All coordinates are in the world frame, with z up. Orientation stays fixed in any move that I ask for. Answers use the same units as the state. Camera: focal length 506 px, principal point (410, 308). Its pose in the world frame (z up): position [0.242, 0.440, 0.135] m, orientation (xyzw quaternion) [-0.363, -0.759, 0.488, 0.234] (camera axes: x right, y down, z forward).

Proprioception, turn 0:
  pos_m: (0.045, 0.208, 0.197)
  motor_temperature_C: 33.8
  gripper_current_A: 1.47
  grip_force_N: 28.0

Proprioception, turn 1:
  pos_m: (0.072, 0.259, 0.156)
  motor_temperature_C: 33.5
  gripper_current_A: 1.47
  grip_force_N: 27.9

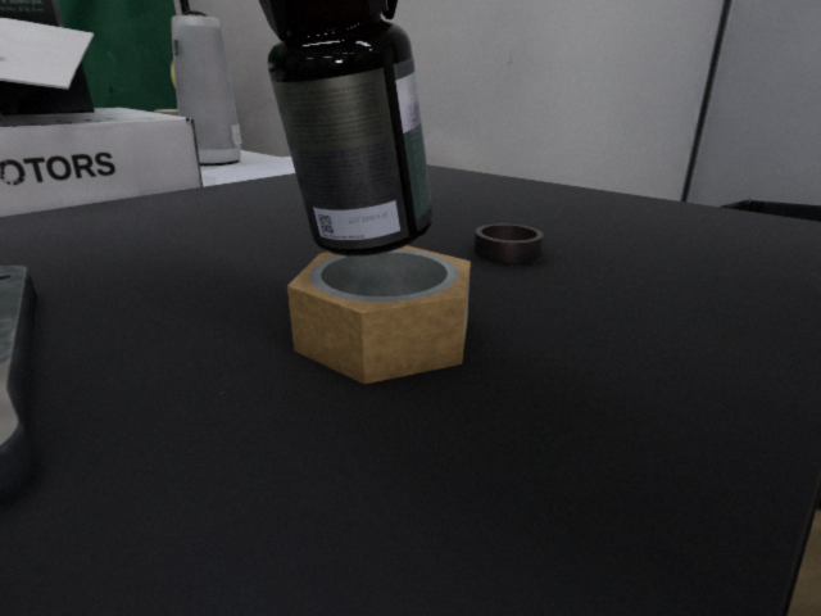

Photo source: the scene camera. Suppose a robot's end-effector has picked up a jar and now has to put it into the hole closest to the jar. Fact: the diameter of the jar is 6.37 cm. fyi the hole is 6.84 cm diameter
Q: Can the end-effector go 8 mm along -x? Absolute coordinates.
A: (0.064, 0.259, 0.156)
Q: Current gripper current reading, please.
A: 1.47 A
